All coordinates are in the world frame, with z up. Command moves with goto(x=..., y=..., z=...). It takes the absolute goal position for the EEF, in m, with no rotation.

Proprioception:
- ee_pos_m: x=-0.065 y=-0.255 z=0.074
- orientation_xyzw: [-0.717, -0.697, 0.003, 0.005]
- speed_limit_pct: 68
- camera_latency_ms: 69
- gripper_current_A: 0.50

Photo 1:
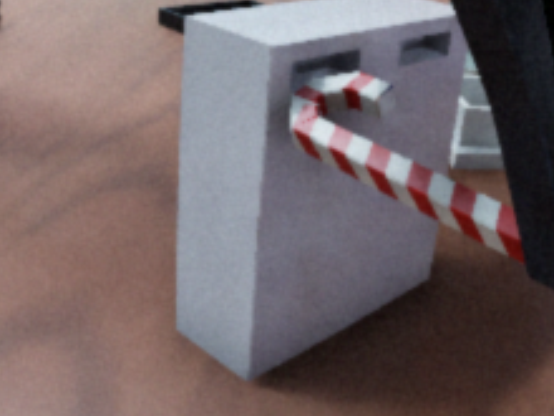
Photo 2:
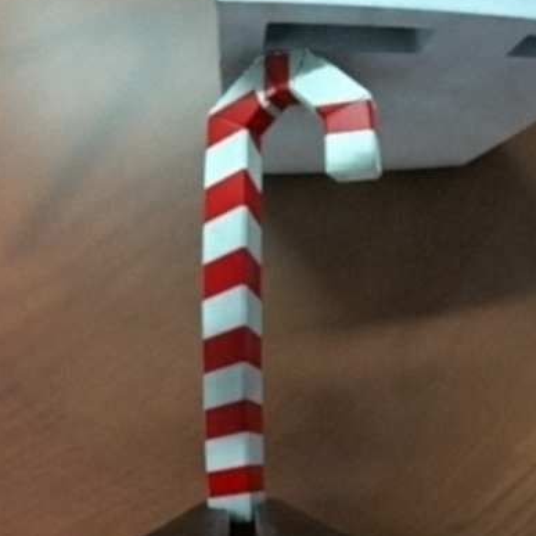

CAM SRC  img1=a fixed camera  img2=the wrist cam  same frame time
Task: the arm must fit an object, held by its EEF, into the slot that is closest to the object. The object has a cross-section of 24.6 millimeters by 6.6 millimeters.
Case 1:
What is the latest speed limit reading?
68%
